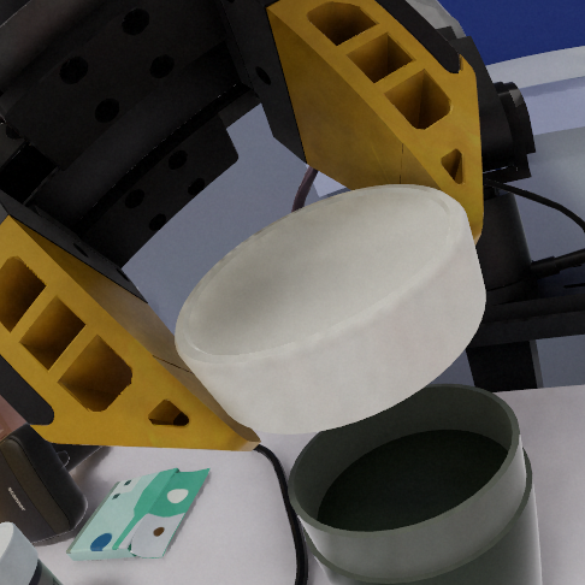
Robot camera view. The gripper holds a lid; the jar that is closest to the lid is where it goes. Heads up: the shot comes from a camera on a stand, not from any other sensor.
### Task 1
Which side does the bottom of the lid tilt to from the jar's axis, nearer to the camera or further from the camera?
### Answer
Further
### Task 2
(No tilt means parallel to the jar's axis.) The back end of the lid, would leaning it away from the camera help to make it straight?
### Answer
Yes
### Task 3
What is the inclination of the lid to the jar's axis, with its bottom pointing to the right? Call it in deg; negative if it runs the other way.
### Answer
4
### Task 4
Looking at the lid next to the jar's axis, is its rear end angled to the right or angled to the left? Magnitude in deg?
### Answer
4° left
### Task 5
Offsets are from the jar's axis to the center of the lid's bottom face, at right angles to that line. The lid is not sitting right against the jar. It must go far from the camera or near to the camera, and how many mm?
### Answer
Near to the camera, by 6.6 mm.
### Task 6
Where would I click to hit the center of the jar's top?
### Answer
(398, 446)
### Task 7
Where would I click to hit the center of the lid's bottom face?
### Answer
(340, 319)
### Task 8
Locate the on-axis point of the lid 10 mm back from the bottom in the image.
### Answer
(318, 276)
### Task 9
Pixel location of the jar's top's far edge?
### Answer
(378, 396)
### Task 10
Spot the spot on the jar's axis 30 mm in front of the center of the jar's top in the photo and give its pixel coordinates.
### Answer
(346, 308)
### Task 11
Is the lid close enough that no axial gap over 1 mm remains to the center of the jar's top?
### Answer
No
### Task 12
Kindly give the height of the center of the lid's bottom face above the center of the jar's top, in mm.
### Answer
26.6
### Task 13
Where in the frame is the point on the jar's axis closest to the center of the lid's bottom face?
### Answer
(353, 325)
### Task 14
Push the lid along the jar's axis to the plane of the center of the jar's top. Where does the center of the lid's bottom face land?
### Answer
(385, 433)
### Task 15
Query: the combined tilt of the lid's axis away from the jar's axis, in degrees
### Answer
17
